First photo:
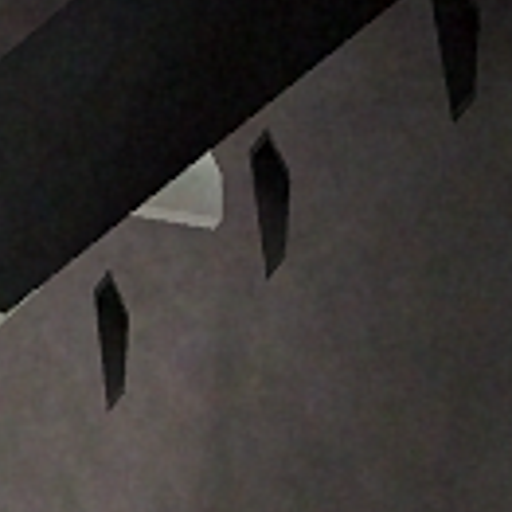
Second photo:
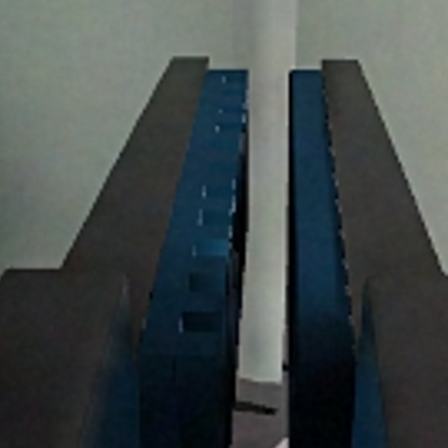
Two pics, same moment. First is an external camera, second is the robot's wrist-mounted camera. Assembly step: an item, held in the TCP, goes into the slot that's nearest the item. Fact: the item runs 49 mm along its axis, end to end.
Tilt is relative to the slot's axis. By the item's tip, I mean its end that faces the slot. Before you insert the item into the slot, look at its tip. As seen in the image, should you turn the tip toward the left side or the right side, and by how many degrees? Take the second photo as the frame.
The left side, 7.9 degrees
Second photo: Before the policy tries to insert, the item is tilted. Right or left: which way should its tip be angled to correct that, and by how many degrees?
Left, 7.9 degrees
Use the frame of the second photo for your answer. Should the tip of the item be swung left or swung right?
It should be swung left.
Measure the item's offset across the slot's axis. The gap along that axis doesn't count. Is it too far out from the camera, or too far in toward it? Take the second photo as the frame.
Too far out from the camera, 1.6 mm.
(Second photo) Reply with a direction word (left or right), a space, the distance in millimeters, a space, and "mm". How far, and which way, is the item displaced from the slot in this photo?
right 2.0 mm
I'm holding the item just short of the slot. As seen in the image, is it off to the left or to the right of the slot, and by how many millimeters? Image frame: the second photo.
To the right, 2.0 mm
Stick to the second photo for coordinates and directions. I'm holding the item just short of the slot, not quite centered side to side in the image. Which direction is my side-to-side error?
Rightward.
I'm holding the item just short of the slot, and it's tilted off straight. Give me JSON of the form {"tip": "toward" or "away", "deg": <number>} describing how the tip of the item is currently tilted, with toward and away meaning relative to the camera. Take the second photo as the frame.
{"tip": "away", "deg": 8.7}
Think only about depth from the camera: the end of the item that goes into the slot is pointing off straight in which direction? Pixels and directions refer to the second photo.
Away from the camera
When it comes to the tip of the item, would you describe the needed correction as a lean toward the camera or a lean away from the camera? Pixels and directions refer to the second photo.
Toward
